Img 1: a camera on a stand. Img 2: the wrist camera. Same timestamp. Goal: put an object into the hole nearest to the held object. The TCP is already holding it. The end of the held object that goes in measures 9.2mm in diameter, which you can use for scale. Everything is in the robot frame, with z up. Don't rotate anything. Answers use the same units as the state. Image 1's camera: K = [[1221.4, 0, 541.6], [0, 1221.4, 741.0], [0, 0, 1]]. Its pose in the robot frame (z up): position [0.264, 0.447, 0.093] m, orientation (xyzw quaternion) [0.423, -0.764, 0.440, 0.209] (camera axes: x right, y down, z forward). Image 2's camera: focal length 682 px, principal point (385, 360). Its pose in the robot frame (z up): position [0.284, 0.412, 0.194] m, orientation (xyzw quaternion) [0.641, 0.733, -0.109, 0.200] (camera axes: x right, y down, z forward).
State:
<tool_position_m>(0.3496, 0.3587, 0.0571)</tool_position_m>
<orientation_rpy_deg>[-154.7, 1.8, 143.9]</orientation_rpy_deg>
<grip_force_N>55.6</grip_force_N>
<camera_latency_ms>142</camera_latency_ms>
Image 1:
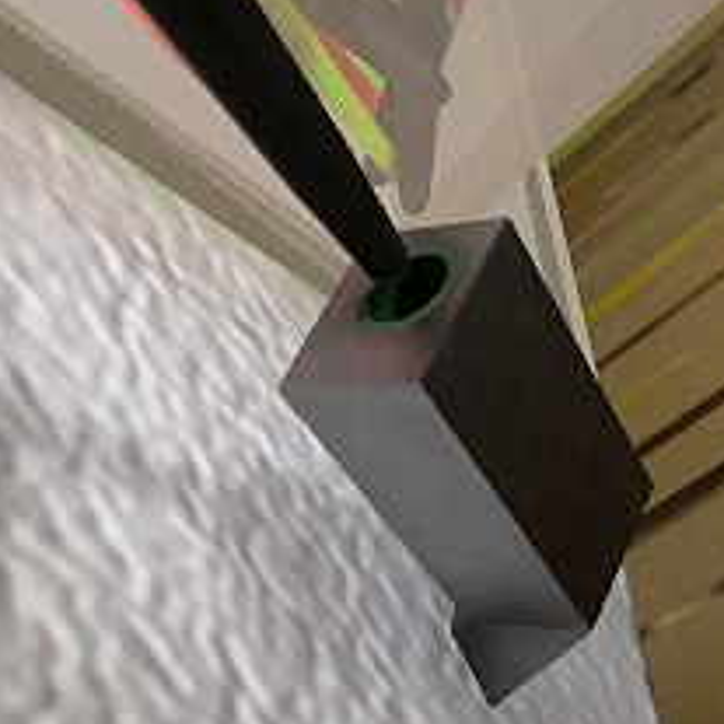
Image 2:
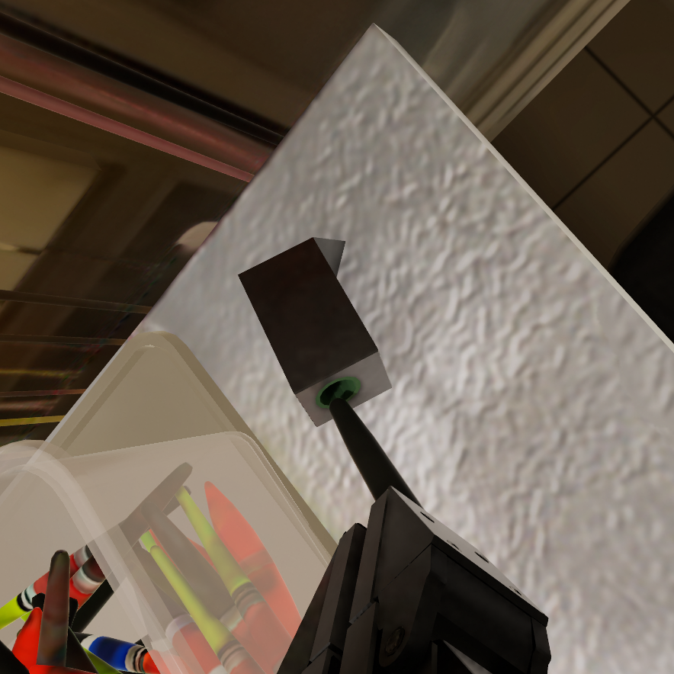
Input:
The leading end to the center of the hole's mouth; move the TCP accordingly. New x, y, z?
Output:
(0.3469, 0.3597, 0.0577)
